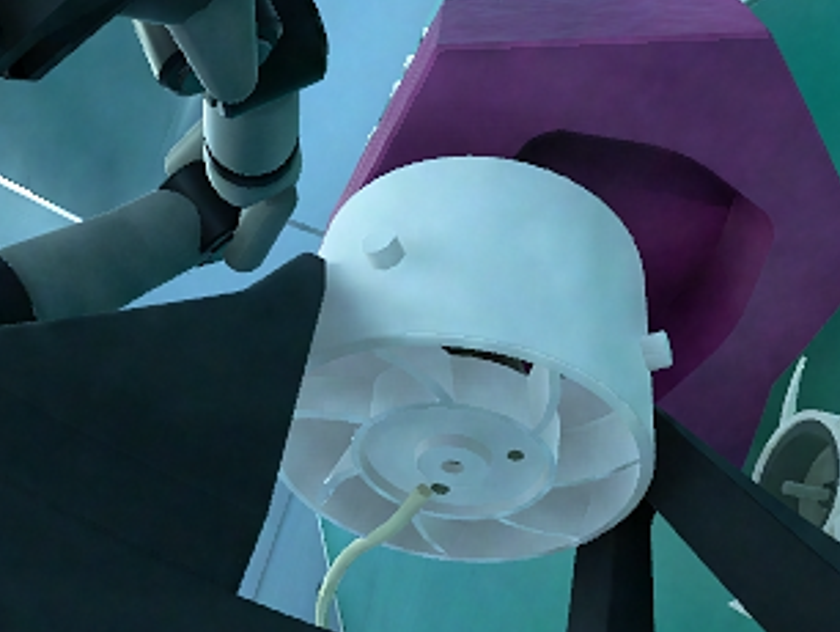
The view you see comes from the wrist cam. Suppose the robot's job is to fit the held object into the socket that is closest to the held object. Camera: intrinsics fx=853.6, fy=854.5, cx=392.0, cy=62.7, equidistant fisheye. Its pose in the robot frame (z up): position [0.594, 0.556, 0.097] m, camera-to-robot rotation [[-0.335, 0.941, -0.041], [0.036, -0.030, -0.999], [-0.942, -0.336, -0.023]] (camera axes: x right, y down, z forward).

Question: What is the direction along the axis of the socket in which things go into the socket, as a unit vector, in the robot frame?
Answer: [-0.40, -0.92, 0.00]

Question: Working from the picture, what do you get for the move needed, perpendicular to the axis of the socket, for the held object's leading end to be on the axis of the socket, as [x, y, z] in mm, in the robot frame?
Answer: [-3.4, 1.5, -19.7]

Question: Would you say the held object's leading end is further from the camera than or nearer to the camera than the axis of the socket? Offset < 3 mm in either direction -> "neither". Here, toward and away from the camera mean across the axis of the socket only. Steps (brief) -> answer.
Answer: Leading end at [479, 291], socket at [601, 285]
Gap along the axis ≈ 6.4 mm
Pushed straight in, it lands at [480, 267]
Its miss has a component of 29.8 px nearer to the camera
Scale that way ≈ 5.07 px/mm
Offset = 29.8 / 5.07 = 5.9 mm
Answer: Nearer

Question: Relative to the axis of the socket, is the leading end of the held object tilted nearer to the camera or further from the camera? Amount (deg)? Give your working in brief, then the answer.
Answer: If it were straight, the held object would be seen about 36° from end-on
It's seen about 44° from end-on
Its back end leans 44 - 36 = 8° further from the camera, so its leading end points nearer to the camera
Answer: Nearer, 8°

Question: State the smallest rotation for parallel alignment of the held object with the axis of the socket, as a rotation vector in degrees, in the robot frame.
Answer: [-2, 1, 9]

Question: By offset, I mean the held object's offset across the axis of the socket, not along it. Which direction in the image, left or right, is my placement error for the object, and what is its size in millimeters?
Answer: Left, 19.2 mm

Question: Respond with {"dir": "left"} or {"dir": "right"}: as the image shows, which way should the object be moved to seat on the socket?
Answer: {"dir": "right"}

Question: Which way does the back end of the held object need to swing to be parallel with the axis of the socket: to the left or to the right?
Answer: Right

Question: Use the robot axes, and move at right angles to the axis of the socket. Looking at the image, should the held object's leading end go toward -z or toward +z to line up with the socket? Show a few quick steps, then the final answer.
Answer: Move to the right ≈ 19.2 mm, along [-0.43, 0.19, -0.89]
Move further from the camera ≈ 5.9 mm, along [0.81, -0.36, -0.46]
z: 19.2 × -0.89 + 5.9 × -0.46 = -19.8 mm
Answer: -z

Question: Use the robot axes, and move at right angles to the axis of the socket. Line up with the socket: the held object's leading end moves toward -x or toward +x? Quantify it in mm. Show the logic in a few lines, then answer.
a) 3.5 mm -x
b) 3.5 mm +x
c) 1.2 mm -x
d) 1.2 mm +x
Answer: Move to the right ≈ 19.2 mm, along [-0.43, 0.19, -0.89]
Move further from the camera ≈ 5.9 mm, along [0.81, -0.36, -0.46]
x: 19.2 × -0.43 + 5.9 × 0.81 = -3.5 mm
Answer: a
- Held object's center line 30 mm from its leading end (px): [455, 447]
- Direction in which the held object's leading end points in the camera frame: [0.18, -0.47, 0.87]
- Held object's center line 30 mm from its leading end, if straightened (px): [475, 429]
